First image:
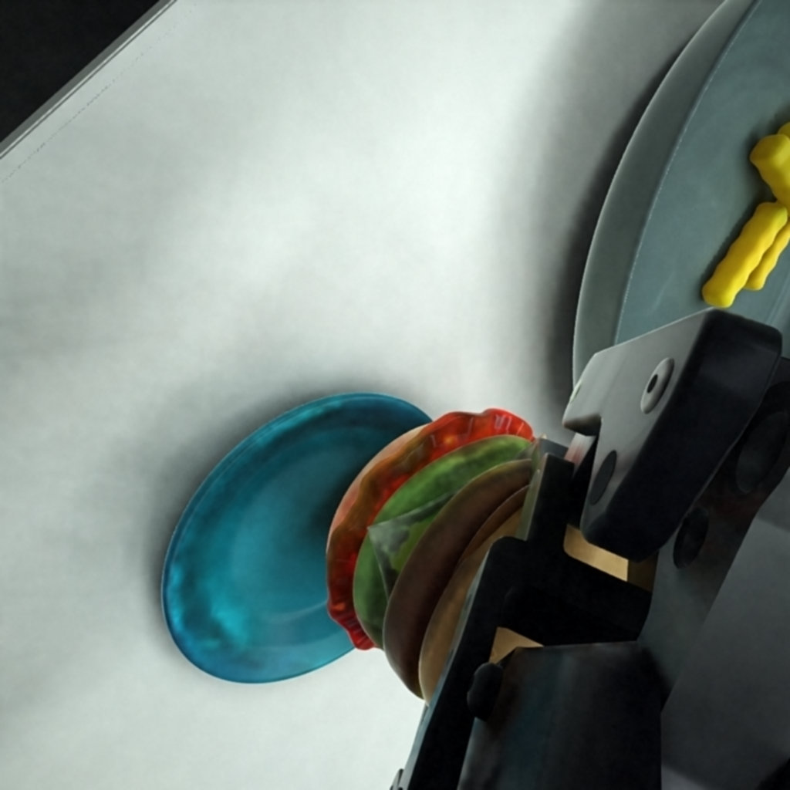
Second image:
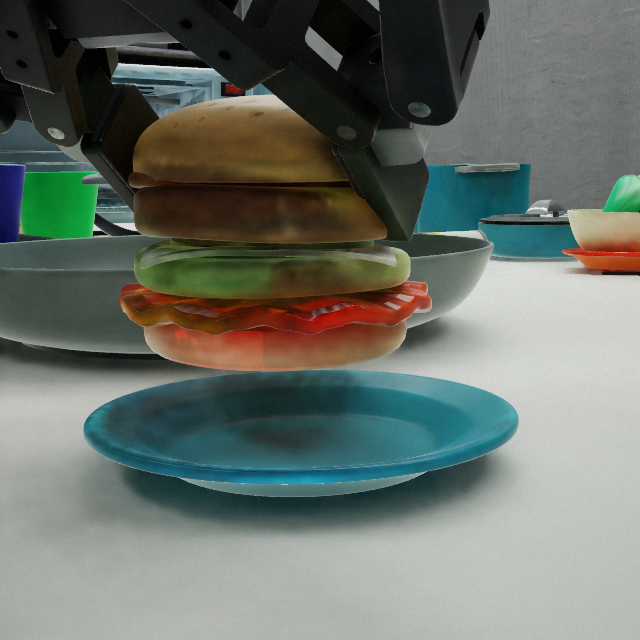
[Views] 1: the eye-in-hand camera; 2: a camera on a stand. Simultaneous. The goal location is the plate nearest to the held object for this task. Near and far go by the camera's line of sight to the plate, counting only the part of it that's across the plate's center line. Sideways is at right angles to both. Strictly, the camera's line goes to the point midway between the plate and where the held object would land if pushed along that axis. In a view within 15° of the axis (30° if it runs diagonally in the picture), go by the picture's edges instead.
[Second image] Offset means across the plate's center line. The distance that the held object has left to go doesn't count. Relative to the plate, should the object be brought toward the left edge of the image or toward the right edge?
It should be brought toward the right edge.

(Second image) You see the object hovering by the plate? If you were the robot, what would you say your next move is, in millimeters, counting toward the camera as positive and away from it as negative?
+24 mm

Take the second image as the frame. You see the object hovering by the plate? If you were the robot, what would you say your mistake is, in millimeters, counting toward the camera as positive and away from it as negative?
-24 mm

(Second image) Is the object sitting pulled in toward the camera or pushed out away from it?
Pushed out away from the camera, 24 mm.
